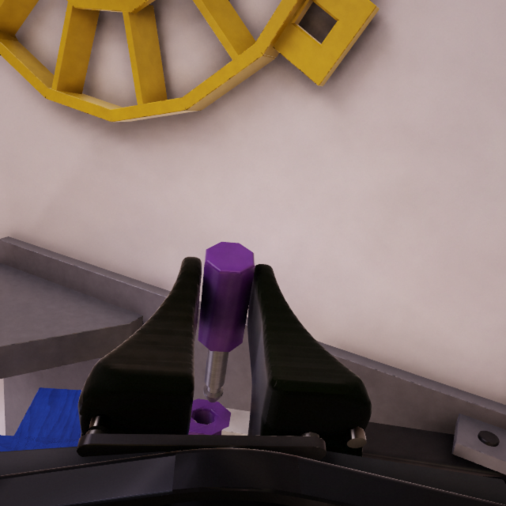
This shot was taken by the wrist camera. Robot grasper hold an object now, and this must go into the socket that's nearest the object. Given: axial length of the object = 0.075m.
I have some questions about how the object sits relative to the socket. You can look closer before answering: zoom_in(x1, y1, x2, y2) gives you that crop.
zoom_in(150, 320, 280, 450)
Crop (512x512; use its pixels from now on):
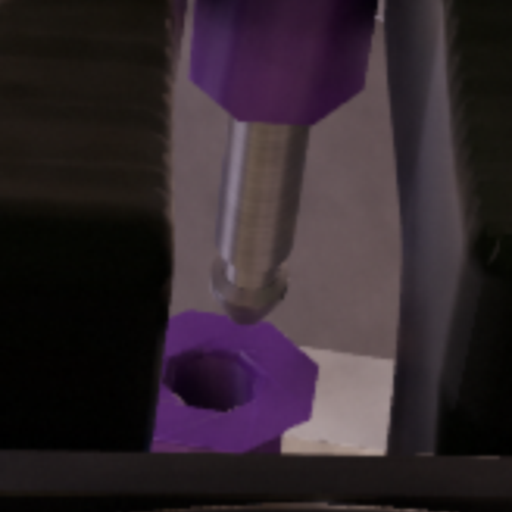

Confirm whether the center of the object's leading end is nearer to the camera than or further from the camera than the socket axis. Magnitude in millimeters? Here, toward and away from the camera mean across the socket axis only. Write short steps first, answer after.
Leading end at (245, 309), socket at (213, 378)
Gap along the axis ≈ 8.3 mm
Pushed straight in, it lands at (237, 377)
Its miss has a component of 3.8 px further from the camera
Scale that way ≈ 5.93 px/mm
Offset = 3.8 / 5.93 = 0.6 mm
Final answer: further, 0.6 mm

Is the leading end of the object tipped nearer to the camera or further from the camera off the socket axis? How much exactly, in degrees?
further, 19°

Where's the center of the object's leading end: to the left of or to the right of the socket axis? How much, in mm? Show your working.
Leading end at (245, 309), socket at (213, 378)
Gap along the axis ≈ 8.3 mm
Pushed straight in, it lands at (237, 377)
Its miss has a component of 23.4 px to the right
Scale that way ≈ 9.52 px/mm
Offset = 23.4 / 9.52 = 2.5 mm
Final answer: right, 2.5 mm
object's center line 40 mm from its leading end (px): (278, 45)
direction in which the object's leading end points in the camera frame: [-0.13, 0.78, 0.61]
